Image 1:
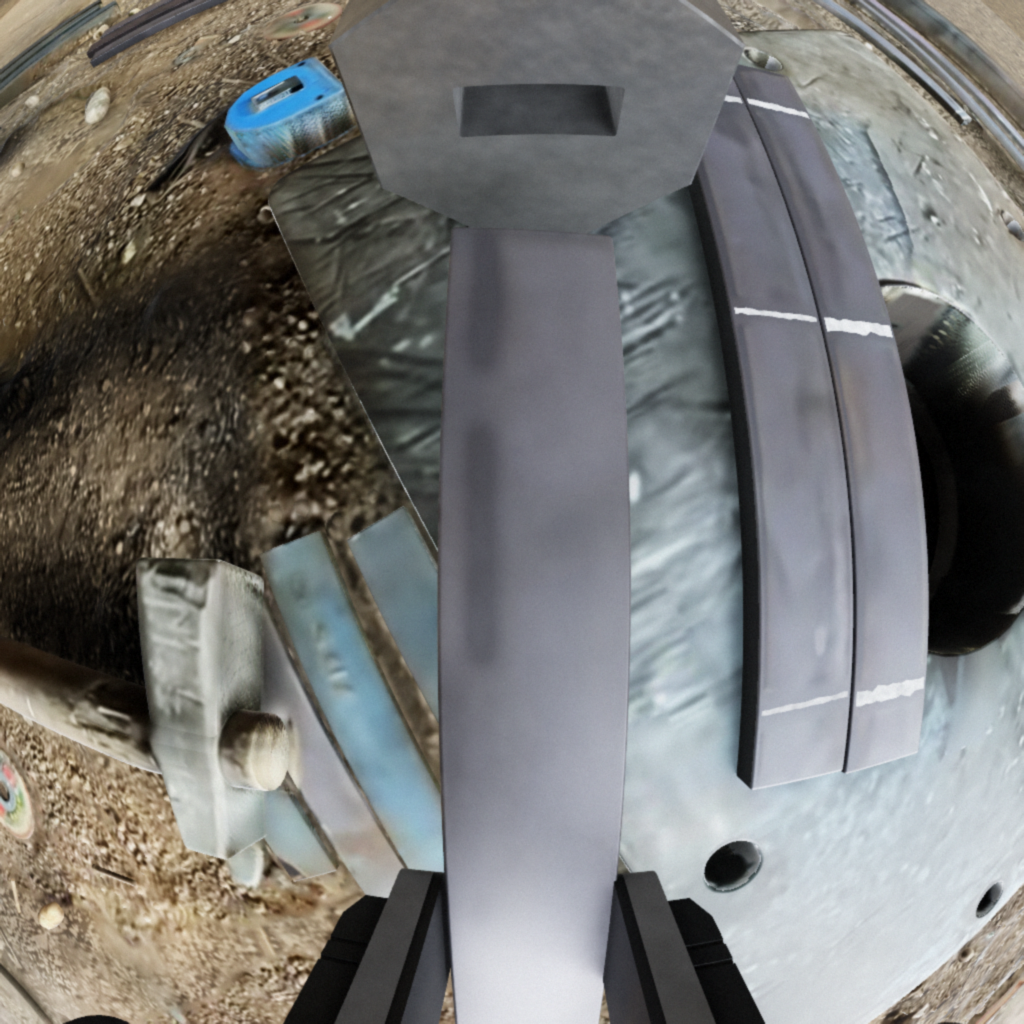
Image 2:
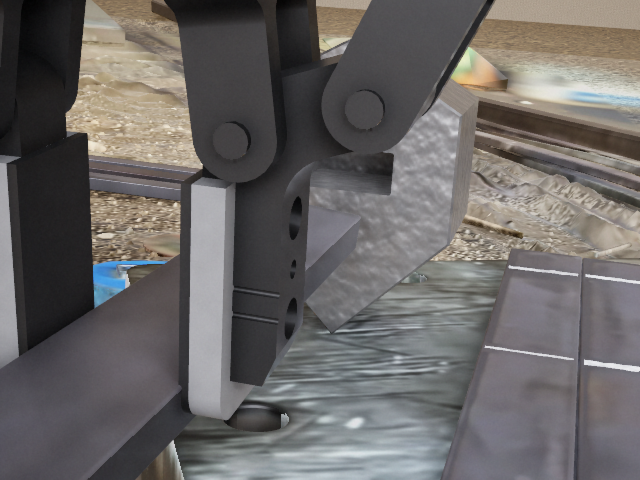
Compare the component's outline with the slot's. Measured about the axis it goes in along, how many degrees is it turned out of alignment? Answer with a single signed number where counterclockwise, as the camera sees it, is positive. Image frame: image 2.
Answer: -5.4 degrees
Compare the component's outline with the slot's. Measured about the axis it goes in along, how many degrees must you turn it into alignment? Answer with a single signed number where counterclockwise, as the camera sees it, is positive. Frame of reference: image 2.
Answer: +5.4 degrees
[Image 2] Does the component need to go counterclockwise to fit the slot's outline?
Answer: Yes
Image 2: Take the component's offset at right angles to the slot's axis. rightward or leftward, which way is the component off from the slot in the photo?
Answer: leftward
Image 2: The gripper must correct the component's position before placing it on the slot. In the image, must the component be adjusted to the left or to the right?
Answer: To the right
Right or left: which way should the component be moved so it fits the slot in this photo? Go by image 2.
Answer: right
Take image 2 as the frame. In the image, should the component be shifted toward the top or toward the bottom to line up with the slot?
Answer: Toward the top
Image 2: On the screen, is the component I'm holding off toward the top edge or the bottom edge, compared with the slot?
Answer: bottom
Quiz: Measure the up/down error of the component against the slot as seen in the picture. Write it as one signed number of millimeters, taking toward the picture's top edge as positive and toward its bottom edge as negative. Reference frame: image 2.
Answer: -9.9 mm
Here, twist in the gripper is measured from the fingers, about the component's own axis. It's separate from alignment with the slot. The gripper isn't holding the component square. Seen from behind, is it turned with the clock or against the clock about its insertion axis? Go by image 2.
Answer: It's turned with the clock.
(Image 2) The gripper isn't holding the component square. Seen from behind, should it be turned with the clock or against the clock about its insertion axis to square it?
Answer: It should be turned against the clock.
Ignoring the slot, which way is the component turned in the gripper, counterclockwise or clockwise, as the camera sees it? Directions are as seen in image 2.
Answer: It's turned clockwise in the gripper.
